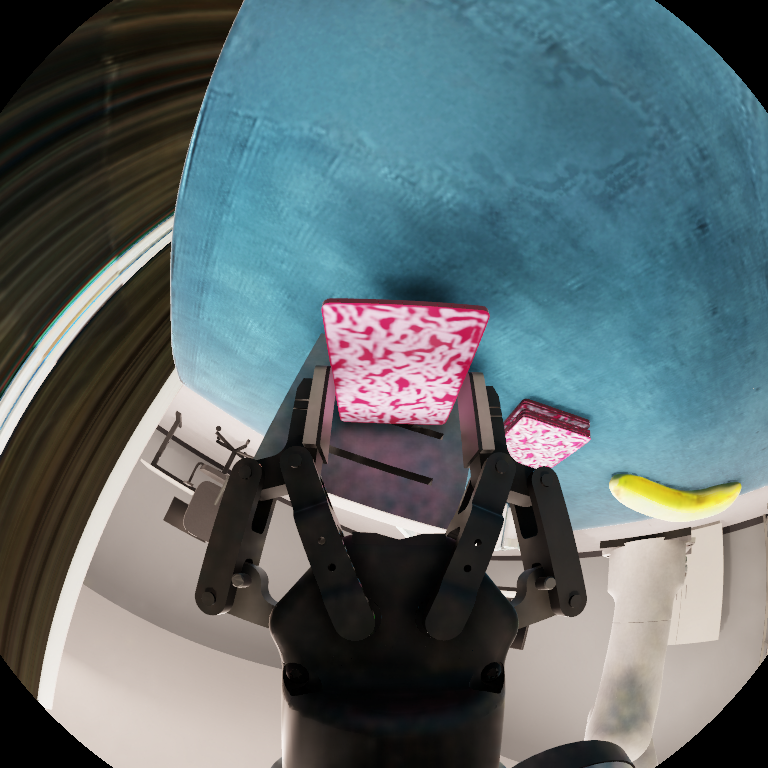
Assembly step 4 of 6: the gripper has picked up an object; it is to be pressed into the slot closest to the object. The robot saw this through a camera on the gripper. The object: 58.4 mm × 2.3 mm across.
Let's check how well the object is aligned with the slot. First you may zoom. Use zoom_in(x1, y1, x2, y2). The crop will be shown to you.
zoom_in(260, 250, 520, 510)
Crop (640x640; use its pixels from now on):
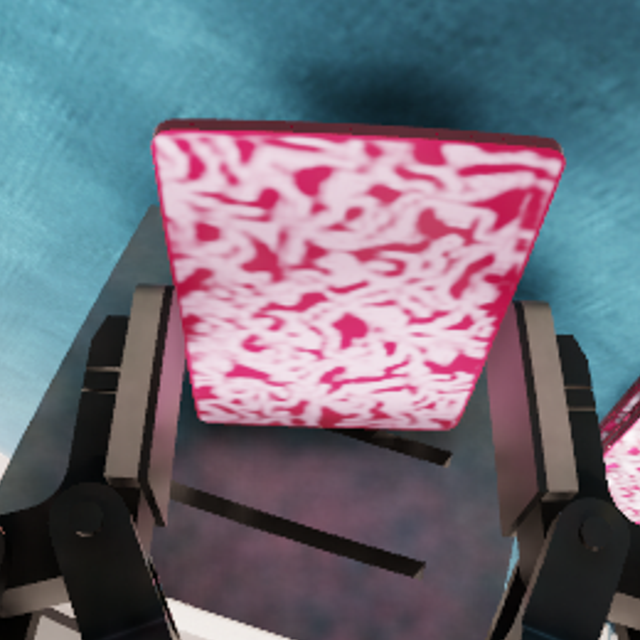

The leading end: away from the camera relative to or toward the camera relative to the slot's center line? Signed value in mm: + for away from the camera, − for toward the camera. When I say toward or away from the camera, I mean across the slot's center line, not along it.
-2.8

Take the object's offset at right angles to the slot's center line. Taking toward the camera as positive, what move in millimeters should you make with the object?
-2.8 mm

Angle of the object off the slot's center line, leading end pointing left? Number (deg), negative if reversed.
-4

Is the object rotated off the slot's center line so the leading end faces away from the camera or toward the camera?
Away

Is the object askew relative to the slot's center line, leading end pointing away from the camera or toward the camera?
Away

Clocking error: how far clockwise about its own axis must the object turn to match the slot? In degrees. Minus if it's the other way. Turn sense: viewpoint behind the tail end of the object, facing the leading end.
16

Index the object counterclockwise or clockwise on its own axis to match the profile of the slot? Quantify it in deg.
16° clockwise

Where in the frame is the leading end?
(327, 422)

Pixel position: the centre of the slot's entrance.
(327, 421)

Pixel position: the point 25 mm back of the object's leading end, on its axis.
(334, 367)

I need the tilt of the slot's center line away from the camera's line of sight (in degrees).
28

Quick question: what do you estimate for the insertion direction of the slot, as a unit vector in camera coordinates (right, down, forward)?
[-0.11, 0.55, 0.82]

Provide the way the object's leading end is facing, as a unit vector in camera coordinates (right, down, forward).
[-0.03, 0.54, 0.84]

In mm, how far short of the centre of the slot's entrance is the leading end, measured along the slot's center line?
4.6 mm

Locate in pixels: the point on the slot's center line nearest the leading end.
(330, 412)

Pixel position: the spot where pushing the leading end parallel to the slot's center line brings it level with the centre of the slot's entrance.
(325, 431)

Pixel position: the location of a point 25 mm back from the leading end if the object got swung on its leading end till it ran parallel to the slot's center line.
(344, 365)
